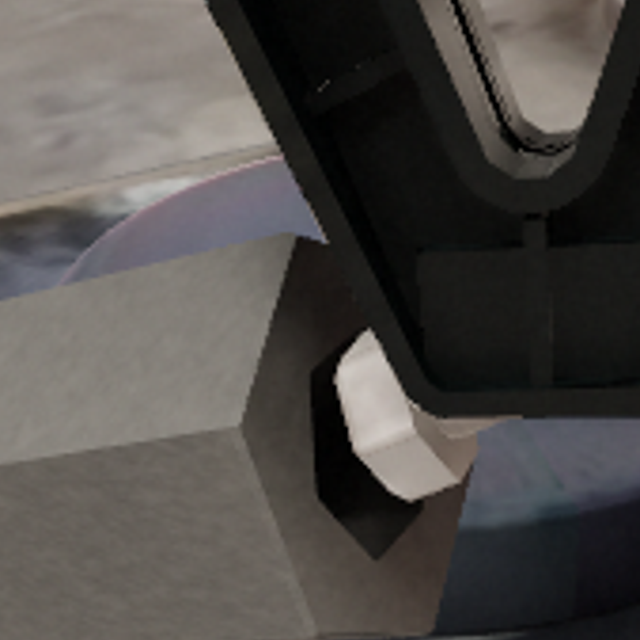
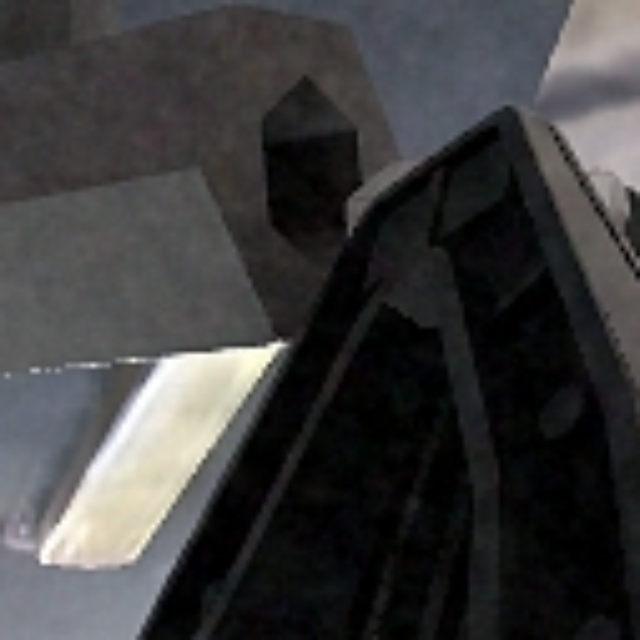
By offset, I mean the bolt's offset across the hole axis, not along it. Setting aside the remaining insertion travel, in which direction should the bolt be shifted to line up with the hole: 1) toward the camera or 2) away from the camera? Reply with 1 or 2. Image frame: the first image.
2
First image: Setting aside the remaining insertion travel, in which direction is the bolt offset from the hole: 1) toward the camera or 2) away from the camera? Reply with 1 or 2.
1
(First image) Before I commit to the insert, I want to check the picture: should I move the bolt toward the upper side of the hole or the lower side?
Move it toward the lower side in the picture.
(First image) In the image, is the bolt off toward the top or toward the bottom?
Top
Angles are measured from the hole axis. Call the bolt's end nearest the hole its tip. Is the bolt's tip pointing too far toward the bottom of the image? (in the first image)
Yes
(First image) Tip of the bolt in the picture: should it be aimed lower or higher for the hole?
higher
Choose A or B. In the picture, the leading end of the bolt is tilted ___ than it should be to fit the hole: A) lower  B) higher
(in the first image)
A
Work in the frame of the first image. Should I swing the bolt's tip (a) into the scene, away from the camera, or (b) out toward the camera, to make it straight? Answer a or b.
a
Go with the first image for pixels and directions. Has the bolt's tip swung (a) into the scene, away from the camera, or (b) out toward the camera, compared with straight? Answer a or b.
b
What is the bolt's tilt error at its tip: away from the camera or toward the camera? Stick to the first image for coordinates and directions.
The tip is off by 8° toward the camera.
